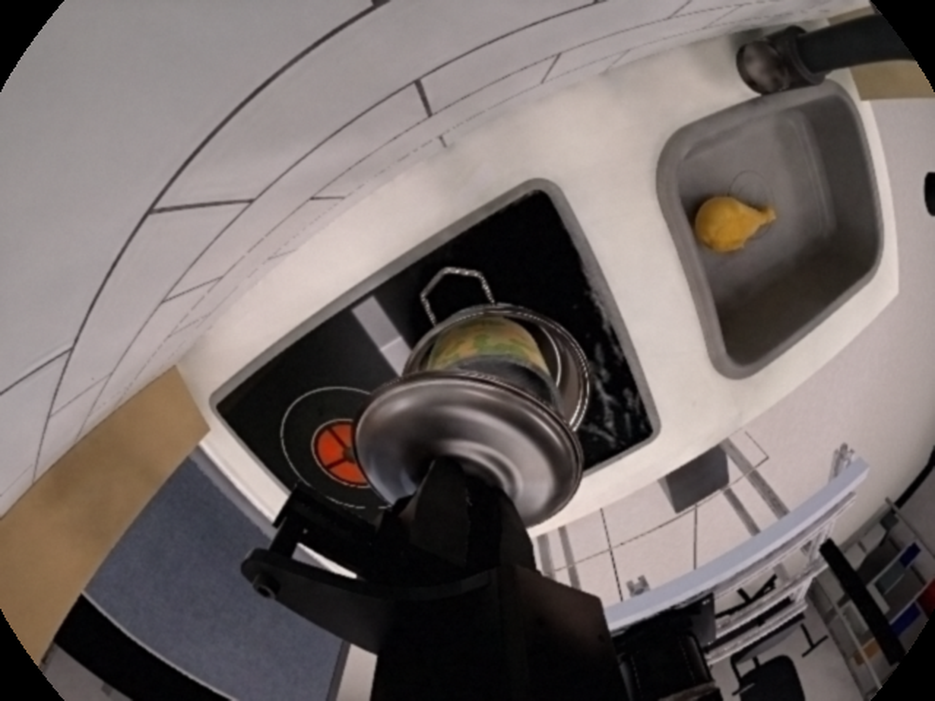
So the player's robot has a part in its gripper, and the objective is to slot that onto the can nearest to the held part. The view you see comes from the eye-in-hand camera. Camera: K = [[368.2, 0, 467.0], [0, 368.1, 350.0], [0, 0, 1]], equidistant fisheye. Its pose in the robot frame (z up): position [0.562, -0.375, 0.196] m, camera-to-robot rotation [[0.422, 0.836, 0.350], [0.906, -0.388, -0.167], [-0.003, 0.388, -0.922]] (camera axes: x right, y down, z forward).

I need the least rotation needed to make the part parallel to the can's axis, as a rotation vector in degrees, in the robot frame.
[-11, -2, 0]

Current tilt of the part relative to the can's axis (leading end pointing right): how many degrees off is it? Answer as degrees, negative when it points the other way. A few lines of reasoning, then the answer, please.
Leading end at (462, 468)
10 mm back along its center line: (457, 488)
If it were straight, that would be at (462, 486)
The difference has a component of 4.5 px left
At about 2.77 px/mm, that's 4.5 / 2.77 = 1.6 mm
Its rear end leans asin(1.6 / 10) = 9° that way, so its leading end points right
So: 9

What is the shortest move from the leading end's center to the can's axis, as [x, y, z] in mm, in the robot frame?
[2.7, 11.8, 0.0]

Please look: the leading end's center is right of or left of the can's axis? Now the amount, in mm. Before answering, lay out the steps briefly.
Leading end at (462, 468), can at (490, 423)
Gap along the axis ≈ 27.0 mm
Pushed straight on, it lands at (463, 428)
Its miss has a component of 27.2 px left
Scale that way ≈ 2.27 px/mm
Offset = 27.2 / 2.27 = 12.0 mm
So: 12.0 mm left

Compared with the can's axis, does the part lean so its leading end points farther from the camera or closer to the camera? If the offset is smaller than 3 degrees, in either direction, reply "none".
Closer

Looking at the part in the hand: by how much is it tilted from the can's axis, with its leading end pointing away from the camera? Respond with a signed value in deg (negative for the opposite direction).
-6

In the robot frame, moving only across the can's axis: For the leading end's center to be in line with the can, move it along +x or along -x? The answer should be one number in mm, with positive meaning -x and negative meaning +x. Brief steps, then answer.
Move right ≈ 12.0 mm, along [0.39, 0.92, 0.00]
Move farther from the camera ≈ -2.0 mm, along [0.92, -0.39, 0.00]
x: 12.0 × 0.39 + -2.0 × 0.92 = 2.8 mm
So: -2.8

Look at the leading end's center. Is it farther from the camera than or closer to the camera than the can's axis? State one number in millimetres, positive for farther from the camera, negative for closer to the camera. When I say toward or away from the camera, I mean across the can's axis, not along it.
2.0

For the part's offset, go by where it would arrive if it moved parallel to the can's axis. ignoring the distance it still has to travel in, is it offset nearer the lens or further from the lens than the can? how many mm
further from the lens, 2.0 mm
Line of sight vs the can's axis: 34 degrees
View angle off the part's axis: 49 degrees
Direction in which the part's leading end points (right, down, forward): [0.16, -0.49, 0.86]
